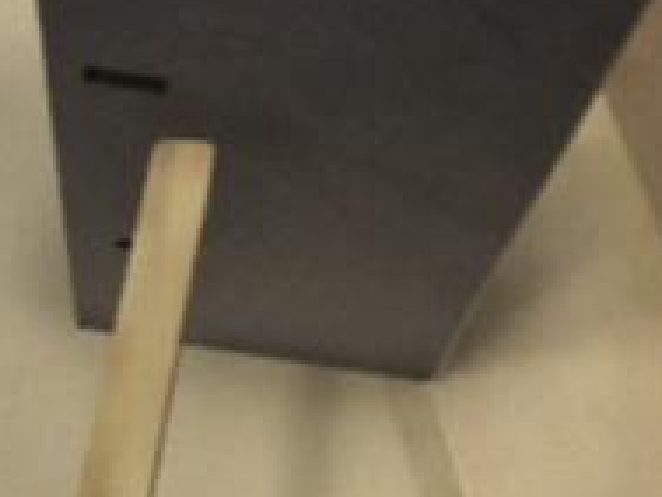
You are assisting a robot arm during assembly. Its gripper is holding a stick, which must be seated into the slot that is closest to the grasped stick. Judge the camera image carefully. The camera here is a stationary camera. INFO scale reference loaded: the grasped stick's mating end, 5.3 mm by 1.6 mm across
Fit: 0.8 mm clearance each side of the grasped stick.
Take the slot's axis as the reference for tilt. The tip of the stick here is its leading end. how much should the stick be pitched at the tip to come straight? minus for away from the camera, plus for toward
+4°
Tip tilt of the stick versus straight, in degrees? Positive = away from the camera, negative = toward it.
+4°
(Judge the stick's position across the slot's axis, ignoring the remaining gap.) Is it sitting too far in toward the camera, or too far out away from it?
Too far out away from it
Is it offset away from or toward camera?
Away
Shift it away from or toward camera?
Toward
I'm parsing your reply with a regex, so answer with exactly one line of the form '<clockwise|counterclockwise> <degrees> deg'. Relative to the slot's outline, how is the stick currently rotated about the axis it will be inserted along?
counterclockwise 13 deg
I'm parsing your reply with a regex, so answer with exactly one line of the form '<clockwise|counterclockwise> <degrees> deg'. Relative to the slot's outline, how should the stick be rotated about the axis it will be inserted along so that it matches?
clockwise 13 deg
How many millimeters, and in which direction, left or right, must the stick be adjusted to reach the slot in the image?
6 mm, left
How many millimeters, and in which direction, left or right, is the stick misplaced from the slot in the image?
6 mm, right
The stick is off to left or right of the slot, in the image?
Right
